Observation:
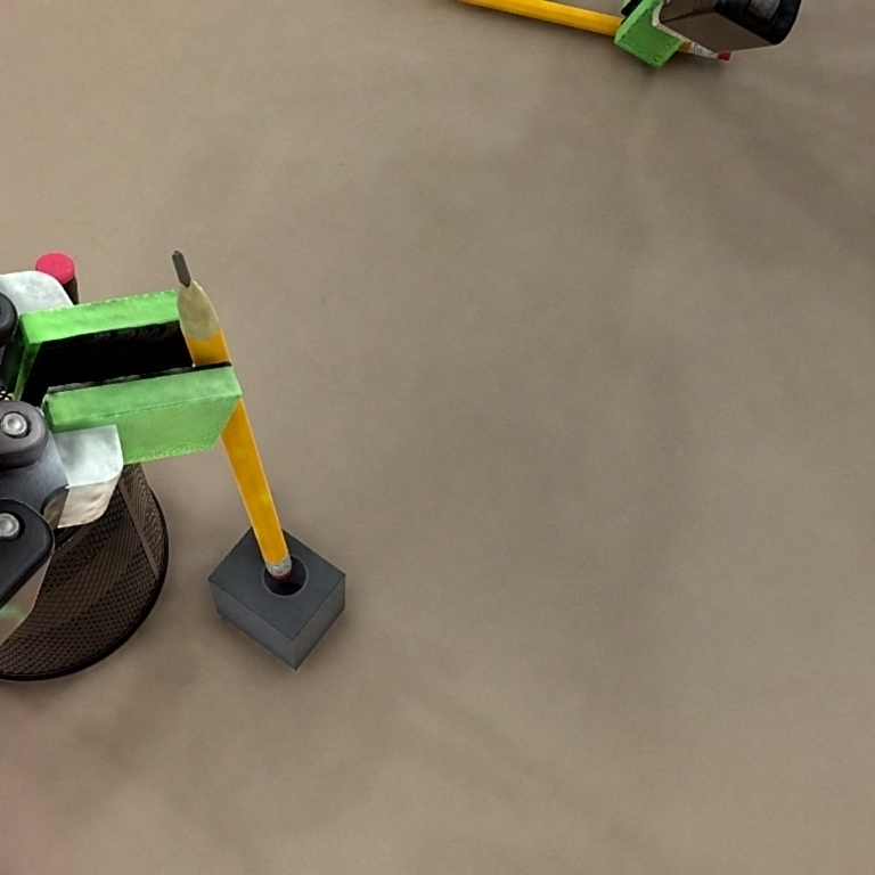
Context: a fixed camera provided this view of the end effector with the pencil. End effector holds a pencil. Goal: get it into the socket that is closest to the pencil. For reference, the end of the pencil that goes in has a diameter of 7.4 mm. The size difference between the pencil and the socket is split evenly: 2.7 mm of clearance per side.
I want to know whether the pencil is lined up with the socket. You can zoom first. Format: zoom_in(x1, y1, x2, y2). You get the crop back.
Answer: zoom_in(220, 510, 340, 630)
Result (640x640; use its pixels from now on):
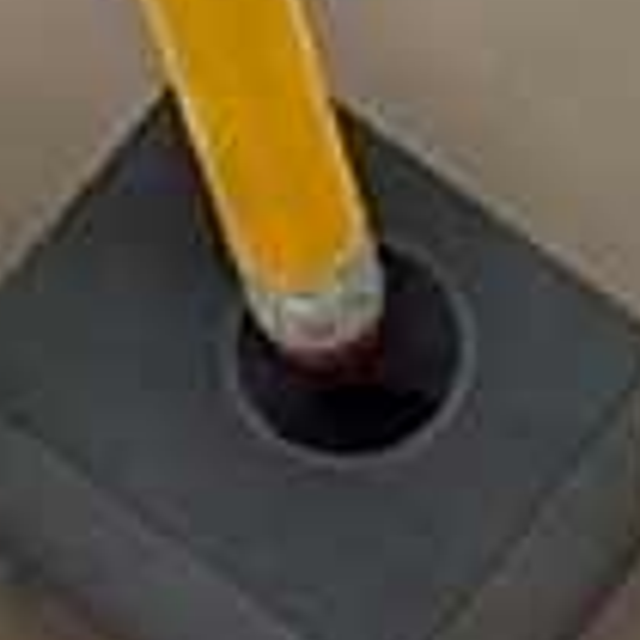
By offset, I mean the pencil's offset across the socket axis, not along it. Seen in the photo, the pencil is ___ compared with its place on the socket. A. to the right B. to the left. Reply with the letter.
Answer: B
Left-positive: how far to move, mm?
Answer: -1 mm
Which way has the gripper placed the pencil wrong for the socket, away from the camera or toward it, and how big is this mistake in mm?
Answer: Away from the camera, 2 mm.
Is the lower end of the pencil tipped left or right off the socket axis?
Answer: Right
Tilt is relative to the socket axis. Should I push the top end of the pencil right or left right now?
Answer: Right
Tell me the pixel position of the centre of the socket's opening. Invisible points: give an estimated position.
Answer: (348, 347)
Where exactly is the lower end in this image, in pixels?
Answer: (323, 310)
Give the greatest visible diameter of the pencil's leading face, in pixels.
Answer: 119 px
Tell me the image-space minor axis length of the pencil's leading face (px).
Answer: 112 px
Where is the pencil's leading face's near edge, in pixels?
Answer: (330, 367)
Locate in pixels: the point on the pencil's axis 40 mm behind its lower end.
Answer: (248, 81)
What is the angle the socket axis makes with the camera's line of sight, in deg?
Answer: 18.5°
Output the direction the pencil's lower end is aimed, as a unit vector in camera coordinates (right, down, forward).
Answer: [-0.02, 0.39, 0.92]
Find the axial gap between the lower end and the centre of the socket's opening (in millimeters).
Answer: 1 mm
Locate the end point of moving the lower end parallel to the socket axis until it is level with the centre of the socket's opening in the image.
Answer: (324, 319)
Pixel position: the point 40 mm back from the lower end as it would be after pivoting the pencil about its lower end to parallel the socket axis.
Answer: (293, 59)
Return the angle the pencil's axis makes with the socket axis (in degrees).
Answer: 3.6°
